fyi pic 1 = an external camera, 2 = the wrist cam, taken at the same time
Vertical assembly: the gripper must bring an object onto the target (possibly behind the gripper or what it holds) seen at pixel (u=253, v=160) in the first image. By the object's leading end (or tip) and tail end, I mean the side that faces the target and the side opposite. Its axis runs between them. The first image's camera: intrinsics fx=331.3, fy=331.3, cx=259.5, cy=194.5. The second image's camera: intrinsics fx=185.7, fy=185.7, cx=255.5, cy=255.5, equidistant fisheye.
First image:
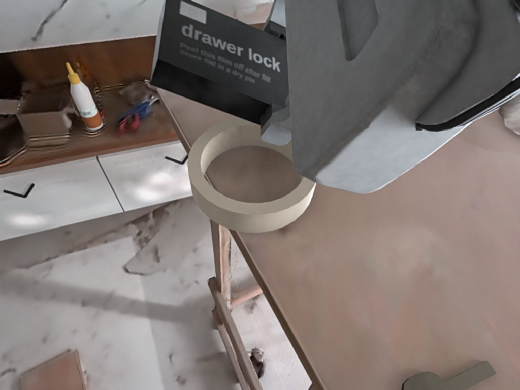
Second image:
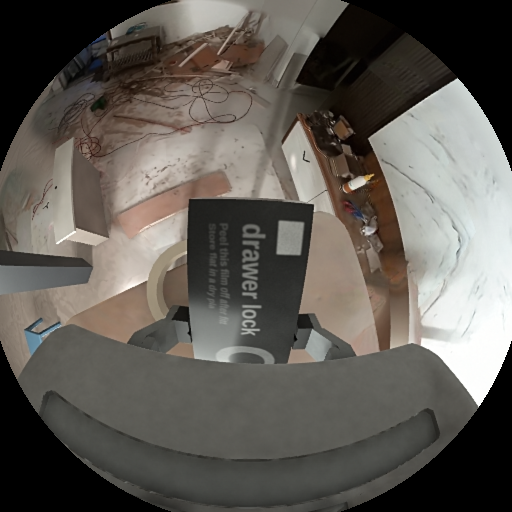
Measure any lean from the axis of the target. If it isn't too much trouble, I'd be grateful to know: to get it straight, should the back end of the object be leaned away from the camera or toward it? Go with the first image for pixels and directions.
Away
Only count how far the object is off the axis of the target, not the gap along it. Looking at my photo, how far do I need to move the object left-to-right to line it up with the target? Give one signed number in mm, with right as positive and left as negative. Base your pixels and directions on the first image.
-5 mm
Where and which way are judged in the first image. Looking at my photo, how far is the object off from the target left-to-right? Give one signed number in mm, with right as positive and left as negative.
+5 mm
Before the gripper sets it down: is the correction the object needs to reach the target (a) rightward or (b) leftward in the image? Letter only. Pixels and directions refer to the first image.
b
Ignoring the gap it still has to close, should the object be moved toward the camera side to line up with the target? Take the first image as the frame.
Yes
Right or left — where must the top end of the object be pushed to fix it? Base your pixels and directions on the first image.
It must be pushed to the left.
